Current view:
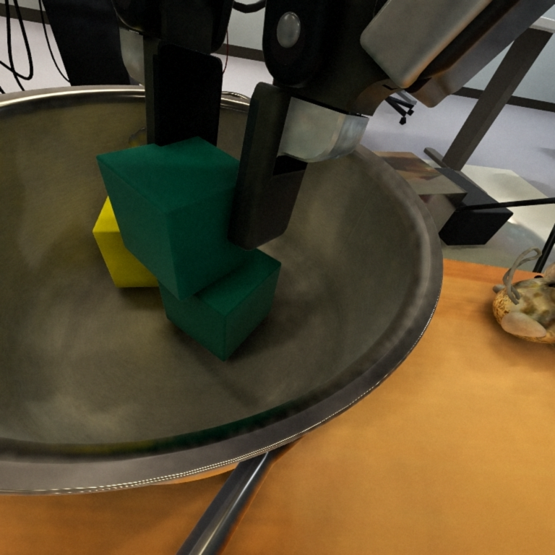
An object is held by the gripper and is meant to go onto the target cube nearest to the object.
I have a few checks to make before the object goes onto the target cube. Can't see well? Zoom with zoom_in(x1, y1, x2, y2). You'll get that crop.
zoom_in(20, 70, 360, 410)
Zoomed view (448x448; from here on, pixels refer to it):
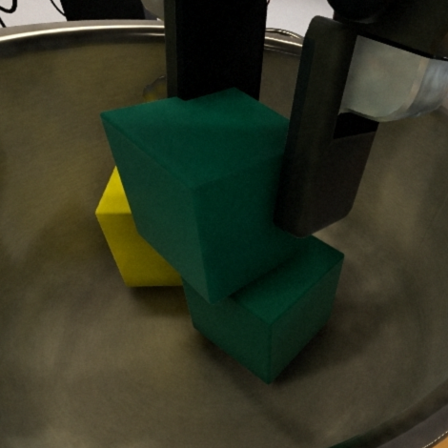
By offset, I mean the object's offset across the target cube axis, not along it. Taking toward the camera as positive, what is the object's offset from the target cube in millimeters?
-5 mm
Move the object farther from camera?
No
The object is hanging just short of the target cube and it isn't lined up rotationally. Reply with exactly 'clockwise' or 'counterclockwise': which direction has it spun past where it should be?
clockwise
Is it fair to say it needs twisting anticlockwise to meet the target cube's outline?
Yes
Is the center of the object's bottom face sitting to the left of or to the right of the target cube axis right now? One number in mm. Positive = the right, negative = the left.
-9
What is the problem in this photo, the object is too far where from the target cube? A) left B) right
A
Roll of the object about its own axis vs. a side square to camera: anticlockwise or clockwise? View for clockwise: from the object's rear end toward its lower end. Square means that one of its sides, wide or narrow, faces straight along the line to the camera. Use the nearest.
anticlockwise
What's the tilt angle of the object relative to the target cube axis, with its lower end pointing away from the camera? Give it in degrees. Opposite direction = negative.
0
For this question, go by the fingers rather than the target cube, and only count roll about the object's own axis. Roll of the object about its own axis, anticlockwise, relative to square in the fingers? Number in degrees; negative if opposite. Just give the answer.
-5
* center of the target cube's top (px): [265, 255]
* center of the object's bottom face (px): [226, 240]
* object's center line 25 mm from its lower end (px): [218, 146]
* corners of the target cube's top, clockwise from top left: [173, 257], [261, 203], [346, 253], [270, 326]
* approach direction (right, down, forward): [-0.15, 0.67, 0.73]
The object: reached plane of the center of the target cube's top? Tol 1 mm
yes
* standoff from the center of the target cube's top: 1 mm
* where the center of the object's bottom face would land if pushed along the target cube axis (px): [227, 242]
